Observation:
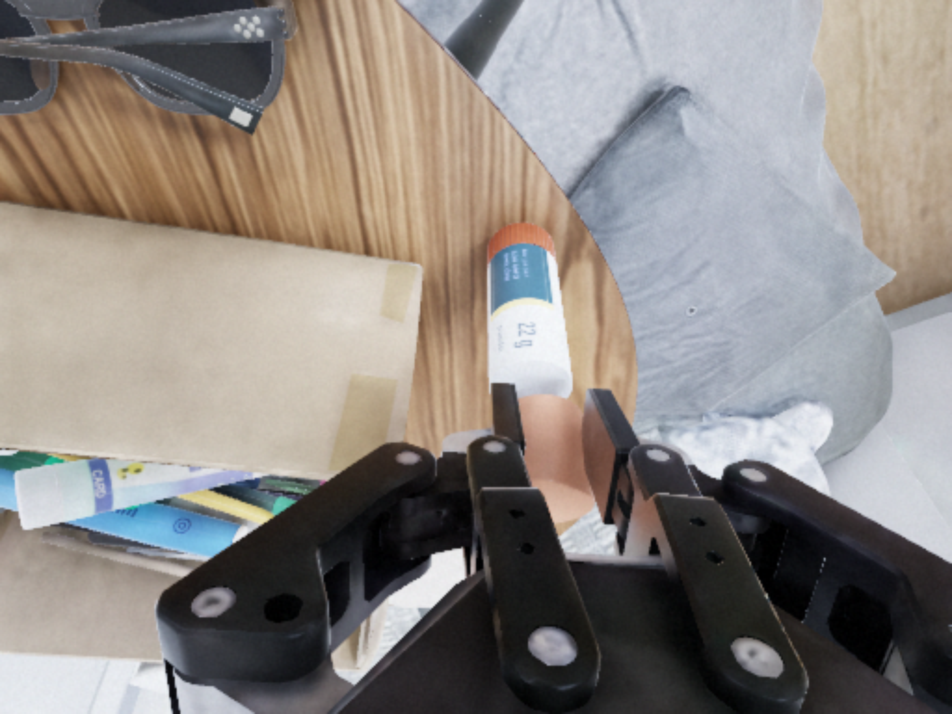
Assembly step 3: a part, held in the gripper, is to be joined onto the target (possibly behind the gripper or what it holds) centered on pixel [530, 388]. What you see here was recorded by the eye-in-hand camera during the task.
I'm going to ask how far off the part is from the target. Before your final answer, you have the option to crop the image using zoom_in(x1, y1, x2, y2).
zoom_in(410, 300, 630, 520)
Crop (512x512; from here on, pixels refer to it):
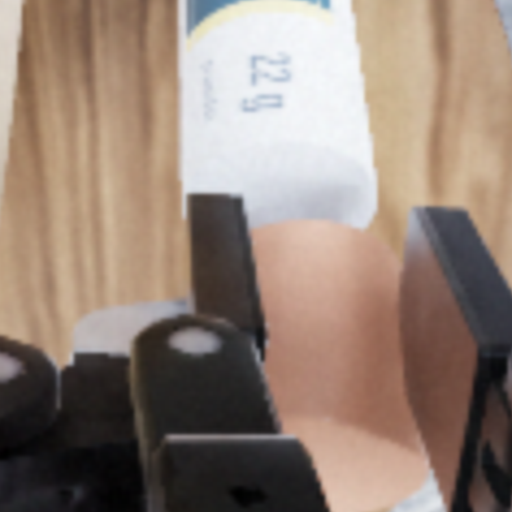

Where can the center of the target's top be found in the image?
(279, 205)

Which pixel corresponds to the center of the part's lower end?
(300, 281)

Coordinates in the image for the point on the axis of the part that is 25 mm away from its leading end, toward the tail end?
(311, 443)

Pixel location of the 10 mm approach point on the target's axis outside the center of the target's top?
(283, 262)

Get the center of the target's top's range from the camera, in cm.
18.9 cm

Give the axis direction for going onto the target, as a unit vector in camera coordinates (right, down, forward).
[0.01, -0.73, 0.68]

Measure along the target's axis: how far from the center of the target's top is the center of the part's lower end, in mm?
8.4 mm

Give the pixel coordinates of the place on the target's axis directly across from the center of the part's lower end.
(282, 253)

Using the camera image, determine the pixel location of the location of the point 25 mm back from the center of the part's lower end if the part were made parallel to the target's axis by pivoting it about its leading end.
(314, 442)

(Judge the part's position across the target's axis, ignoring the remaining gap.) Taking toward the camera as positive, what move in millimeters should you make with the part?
6.6 mm

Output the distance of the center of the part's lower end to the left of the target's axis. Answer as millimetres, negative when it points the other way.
-2.1

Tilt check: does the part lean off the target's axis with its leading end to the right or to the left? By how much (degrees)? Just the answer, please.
right, 0.7°
